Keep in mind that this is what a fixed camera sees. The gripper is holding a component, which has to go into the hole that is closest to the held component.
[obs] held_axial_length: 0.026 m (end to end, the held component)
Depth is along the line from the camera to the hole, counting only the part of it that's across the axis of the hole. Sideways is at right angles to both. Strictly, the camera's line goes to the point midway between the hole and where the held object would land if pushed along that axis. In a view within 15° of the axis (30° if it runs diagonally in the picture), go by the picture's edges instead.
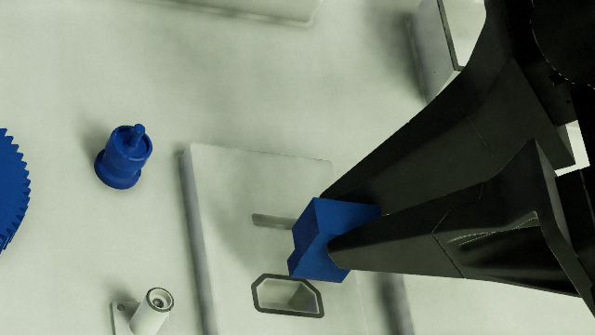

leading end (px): x=313, y=268
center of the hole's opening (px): x=287, y=295
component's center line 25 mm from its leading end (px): x=348, y=221
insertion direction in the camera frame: [-0.39, 0.59, 0.71]
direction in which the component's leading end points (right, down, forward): [-0.39, 0.58, 0.72]
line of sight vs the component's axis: 42°
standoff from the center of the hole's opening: 17.7 mm
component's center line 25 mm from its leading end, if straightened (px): x=348, y=220
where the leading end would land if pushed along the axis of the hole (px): x=290, y=301

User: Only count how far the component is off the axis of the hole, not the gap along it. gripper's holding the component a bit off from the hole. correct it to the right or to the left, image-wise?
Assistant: to the left

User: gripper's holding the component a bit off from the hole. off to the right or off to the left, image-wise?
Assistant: to the right

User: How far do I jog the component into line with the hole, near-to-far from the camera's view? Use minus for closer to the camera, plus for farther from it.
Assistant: +1.4 mm
